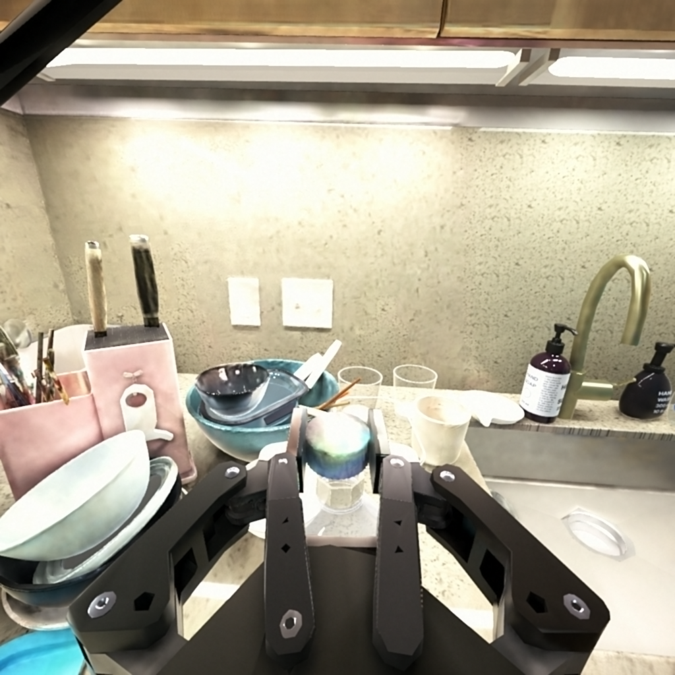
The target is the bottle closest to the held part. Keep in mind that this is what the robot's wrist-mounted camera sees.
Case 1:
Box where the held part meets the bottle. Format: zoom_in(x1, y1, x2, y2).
zoom_in(280, 400, 430, 550)
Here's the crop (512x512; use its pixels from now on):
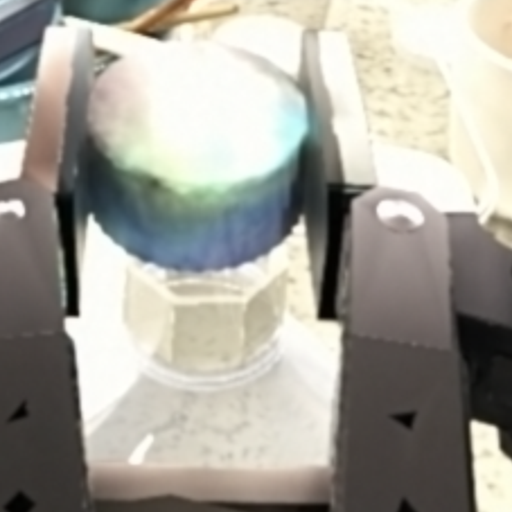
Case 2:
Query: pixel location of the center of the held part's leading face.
(195, 185)
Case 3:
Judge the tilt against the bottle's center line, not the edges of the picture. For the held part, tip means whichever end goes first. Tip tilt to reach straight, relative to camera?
4.2° toward the camera.
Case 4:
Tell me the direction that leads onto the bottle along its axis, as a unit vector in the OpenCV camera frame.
[-0.04, 0.95, 0.32]
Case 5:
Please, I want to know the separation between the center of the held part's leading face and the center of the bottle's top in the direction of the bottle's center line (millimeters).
18 mm
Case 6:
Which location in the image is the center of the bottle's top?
(204, 241)
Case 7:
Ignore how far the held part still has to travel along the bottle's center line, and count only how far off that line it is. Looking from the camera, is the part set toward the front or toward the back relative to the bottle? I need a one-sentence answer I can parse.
It is set toward the front.
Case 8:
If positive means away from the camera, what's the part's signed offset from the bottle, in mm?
-9 mm
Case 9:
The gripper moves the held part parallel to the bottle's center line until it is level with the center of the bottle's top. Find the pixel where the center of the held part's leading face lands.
(190, 282)
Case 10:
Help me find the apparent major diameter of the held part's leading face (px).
224 px
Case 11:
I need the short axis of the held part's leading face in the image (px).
163 px
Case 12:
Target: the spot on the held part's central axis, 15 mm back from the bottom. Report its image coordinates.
(199, 106)
